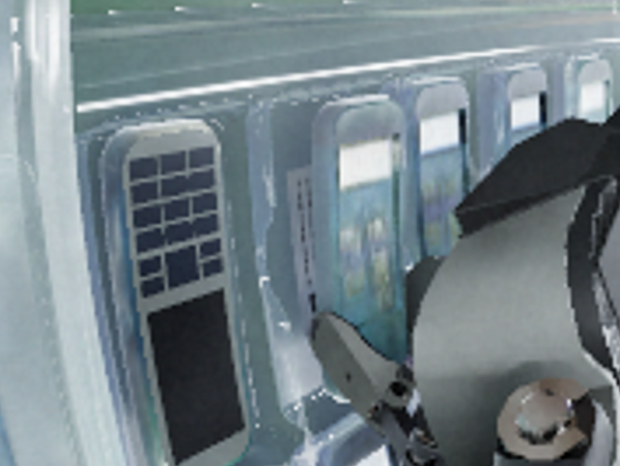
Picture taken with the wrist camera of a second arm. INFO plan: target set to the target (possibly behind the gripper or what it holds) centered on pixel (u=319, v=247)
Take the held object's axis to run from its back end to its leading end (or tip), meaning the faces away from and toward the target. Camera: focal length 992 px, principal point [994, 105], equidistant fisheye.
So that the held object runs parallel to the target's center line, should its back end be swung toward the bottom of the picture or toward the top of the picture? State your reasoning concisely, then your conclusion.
Leading end at [349, 247]
10 mm back along its center line: [367, 251]
If it were straight, that would be at [367, 249]
The difference has a component of 1.8 px toward the bottom of the picture
At about 2.38 px/mm, that's 1.8 / 2.38 = 0.8 mm
Its back end leans asin(0.8 / 10) = 5° that way, so its leading end points toward the top of the picture
Final answer: up
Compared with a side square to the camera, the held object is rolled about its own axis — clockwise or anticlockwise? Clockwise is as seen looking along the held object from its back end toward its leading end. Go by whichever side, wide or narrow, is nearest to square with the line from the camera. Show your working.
Across its leading end, its midline runs from [349, 98] to [358, 384]
Square to the camera, that would run from [379, 102] to [327, 393]
So it's rolled about 20° anticlockwise
Final answer: anticlockwise
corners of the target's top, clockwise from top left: [286, 170], [336, 158], [351, 316], [304, 339]
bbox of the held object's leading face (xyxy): [309, 93, 390, 404]
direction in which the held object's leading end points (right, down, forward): [-0.99, -0.11, 0.04]
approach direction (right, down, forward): [-1.00, -0.03, 0.04]
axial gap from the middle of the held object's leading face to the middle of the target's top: 13.9 mm
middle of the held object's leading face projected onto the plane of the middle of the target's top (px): [326, 243]
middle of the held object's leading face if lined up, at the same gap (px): [342, 250]
